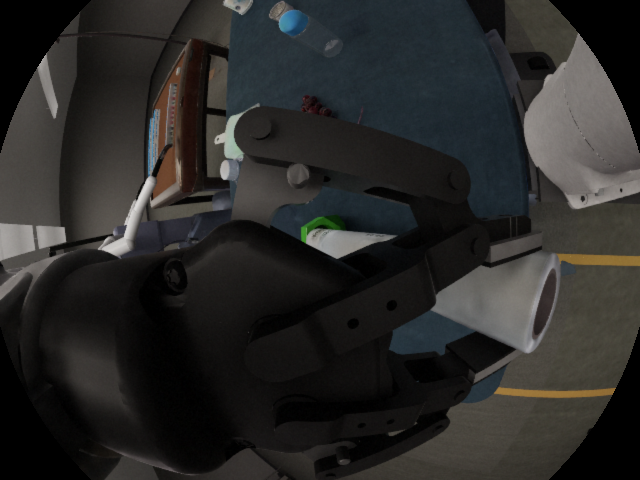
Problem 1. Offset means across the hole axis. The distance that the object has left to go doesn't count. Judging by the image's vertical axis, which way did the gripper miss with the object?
Down
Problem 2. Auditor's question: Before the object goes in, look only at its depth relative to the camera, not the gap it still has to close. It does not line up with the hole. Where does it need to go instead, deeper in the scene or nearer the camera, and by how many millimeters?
Deeper in the scene, 8 mm
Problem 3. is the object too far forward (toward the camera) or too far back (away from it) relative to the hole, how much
too far forward, 8 mm
